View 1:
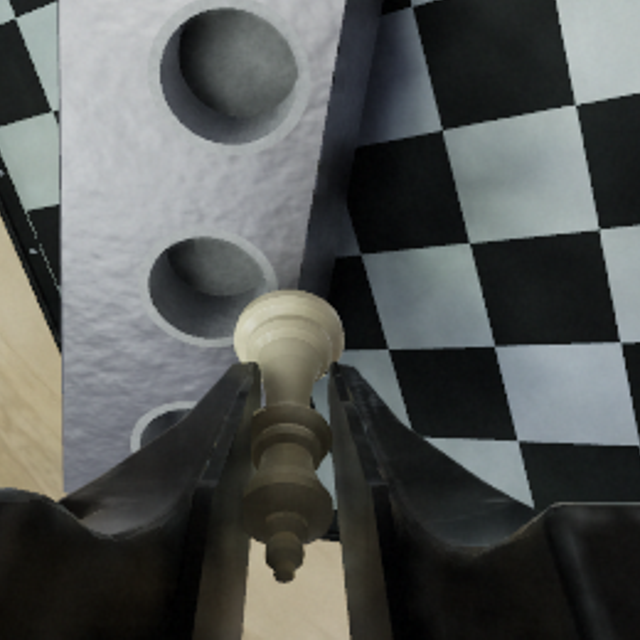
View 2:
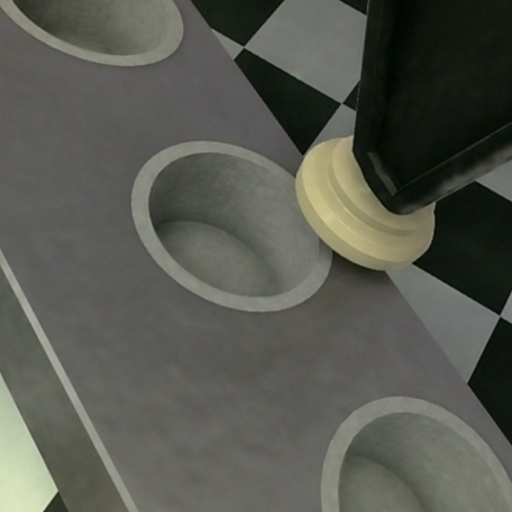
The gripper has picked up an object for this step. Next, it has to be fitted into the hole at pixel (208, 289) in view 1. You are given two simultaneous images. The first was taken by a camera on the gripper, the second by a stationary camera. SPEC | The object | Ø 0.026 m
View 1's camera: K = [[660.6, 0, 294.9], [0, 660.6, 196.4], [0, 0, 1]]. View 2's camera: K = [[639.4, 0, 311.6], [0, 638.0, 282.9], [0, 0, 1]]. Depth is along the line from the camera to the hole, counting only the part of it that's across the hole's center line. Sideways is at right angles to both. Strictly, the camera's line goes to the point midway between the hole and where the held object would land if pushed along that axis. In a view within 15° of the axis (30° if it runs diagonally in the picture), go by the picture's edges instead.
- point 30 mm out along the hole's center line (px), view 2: (321, 76)
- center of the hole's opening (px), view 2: (238, 220)
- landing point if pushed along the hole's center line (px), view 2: (349, 223)
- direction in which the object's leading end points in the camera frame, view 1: [0.01, -0.44, 0.90]

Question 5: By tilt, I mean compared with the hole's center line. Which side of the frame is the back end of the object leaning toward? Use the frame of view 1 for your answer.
Right

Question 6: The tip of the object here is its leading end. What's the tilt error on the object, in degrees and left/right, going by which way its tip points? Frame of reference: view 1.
2° left

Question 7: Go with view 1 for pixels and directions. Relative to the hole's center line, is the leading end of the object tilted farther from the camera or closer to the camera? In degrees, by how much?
closer, 1 degree

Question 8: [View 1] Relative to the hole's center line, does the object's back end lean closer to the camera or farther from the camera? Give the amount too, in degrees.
farther, 1 degree
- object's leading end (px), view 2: (360, 209)
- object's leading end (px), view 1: (289, 333)

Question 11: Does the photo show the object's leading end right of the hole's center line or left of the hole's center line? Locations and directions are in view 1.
right

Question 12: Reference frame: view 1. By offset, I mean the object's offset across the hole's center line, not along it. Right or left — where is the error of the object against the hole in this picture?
Right
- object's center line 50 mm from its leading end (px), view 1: (285, 515)
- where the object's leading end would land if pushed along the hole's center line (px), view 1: (290, 323)
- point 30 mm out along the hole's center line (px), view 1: (184, 372)

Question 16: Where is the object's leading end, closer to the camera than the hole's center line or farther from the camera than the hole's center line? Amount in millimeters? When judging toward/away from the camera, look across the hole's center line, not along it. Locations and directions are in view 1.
farther, 6 mm

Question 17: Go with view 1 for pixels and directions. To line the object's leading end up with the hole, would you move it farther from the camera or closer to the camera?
closer
